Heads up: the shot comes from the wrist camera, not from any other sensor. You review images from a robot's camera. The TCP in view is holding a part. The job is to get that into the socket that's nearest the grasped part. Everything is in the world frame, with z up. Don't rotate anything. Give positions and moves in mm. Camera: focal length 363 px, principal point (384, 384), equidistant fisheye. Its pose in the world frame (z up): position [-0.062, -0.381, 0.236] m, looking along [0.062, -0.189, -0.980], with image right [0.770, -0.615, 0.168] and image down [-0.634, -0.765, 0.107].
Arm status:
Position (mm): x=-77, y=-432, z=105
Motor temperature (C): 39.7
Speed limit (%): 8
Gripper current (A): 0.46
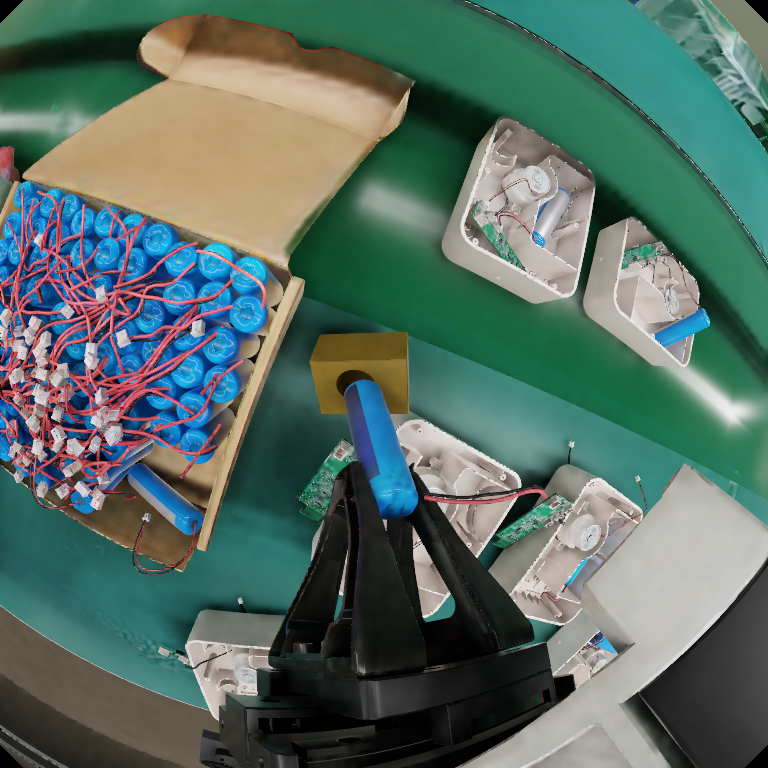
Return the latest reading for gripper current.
0.46 A
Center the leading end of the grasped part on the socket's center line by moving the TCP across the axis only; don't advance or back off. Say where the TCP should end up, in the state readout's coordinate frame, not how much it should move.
x=-78, y=-428, z=106
